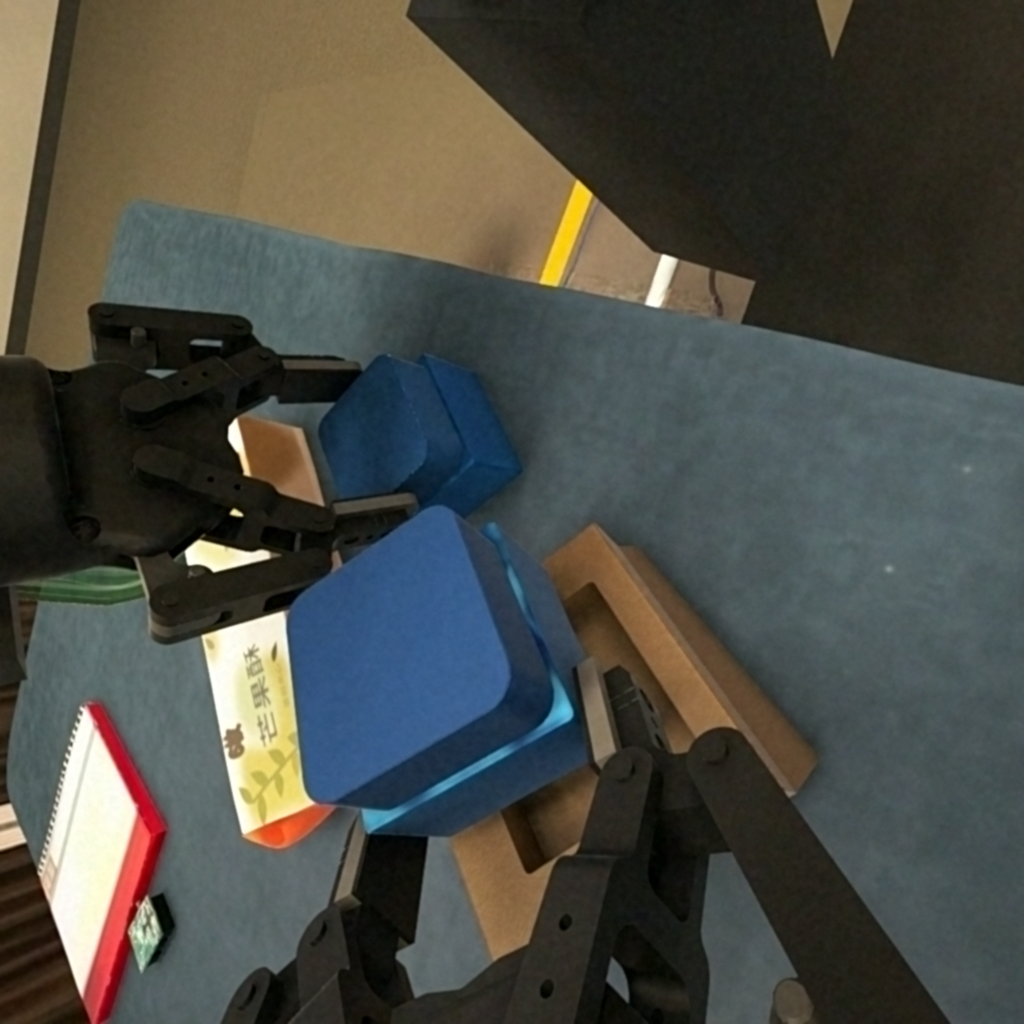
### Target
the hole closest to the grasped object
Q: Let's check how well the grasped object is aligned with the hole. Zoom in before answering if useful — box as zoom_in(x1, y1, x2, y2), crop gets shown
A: zoom_in(310, 464, 870, 1024)
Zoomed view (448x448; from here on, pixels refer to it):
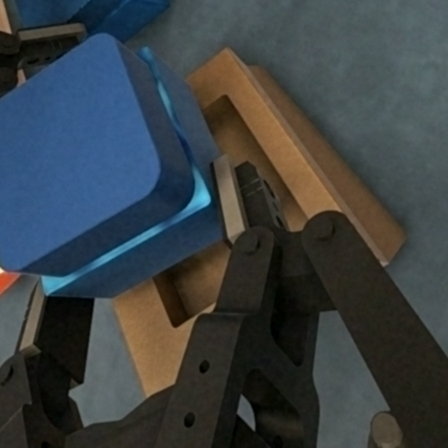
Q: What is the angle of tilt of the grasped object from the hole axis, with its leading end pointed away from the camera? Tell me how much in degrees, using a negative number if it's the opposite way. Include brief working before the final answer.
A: Leading end at [151, 183]
50 mm back along its center line: [76, 150]
If it were straight, that would be at [73, 159]
The difference has a component of 0.8 px further from the camera
At about 2.37 px/mm, that's 0.8 / 2.37 = 0.3 mm
Its tail end leans asin(0.3 / 50) = 0° that way
Answer: 0
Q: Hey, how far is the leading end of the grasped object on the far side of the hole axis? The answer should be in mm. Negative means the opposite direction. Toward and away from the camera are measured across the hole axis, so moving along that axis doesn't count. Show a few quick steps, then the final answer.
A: Leading end at [151, 183], hole at [201, 202]
Gap along the axis ≈ 13.3 mm
Pushed straight in, it lands at [166, 188]
Its miss has a component of 37.5 px further from the camera
Scale that way ≈ 2.16 px/mm
Offset = 37.5 / 2.16 = 17.4 mm
Answer: 17.4
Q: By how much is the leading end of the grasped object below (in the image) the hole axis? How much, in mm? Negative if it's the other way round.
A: -1.5
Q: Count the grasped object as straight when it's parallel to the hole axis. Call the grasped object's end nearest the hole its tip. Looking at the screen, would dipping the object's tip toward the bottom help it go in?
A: No
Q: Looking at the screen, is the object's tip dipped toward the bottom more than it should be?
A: Yes
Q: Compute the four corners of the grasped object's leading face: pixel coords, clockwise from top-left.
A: [72, 153], [188, 81], [253, 222], [108, 300]
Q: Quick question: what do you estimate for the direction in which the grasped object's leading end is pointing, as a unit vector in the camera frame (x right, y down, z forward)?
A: [0.47, 0.45, 0.76]
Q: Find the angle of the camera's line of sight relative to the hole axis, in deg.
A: 25
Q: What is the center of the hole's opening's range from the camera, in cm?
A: 20.5 cm
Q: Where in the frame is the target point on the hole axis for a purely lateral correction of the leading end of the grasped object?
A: [187, 198]
